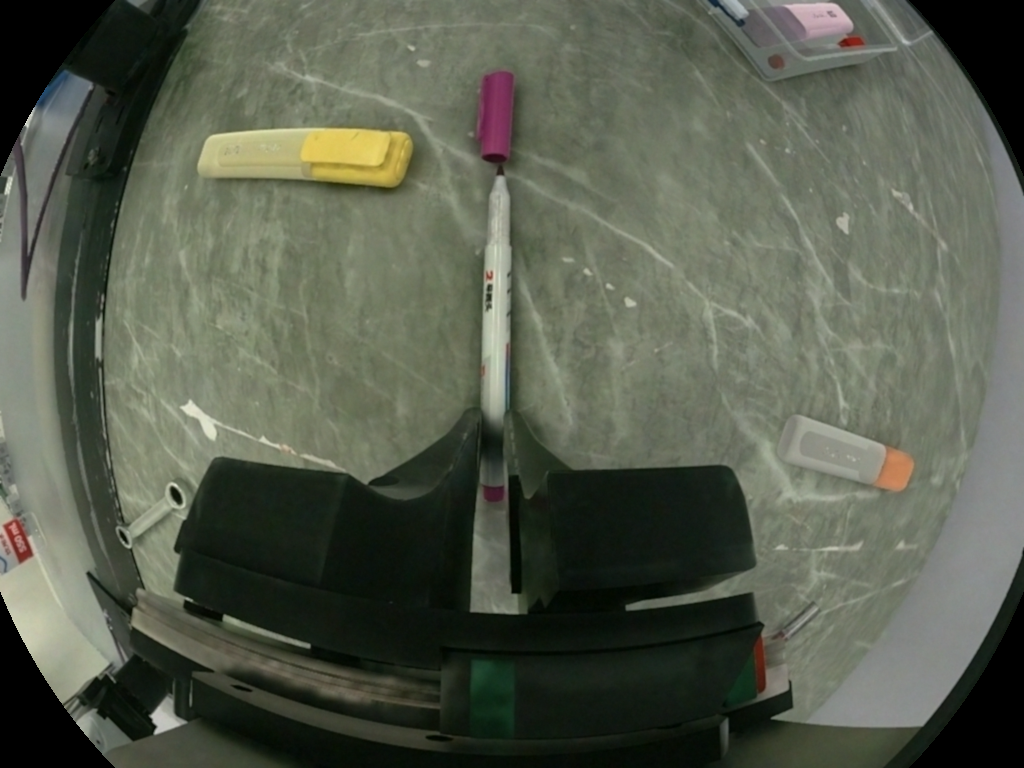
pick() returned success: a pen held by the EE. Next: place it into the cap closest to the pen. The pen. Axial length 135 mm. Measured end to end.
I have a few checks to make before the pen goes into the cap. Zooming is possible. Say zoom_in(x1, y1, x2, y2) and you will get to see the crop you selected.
zoom_in(440, 140, 540, 240)
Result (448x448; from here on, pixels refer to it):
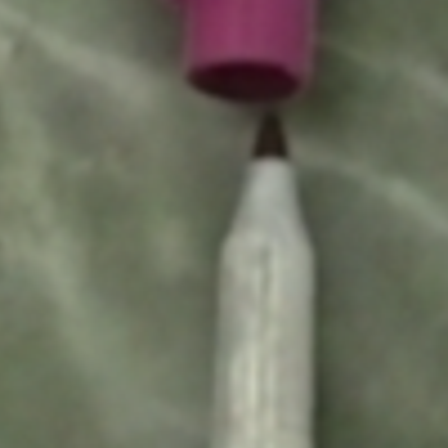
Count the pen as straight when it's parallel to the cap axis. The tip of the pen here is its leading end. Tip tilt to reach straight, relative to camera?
4° toward the camera.
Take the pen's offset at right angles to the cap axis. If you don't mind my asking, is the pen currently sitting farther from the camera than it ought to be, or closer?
farther
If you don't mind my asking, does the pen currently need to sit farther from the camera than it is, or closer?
closer
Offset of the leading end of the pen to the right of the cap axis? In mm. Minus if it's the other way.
2.4
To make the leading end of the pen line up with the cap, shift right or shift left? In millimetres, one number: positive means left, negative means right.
2.4
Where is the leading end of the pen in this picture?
[271, 115]
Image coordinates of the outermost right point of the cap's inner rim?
[300, 84]
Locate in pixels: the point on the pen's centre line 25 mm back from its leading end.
[263, 368]
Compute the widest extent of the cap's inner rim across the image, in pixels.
107 px
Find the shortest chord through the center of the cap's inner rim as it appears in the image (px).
40 px
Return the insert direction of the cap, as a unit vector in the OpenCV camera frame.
[0.04, -0.98, -0.18]
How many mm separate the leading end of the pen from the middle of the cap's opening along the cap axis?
1.4 mm
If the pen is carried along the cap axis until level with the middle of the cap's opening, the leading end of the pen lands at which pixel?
[272, 101]
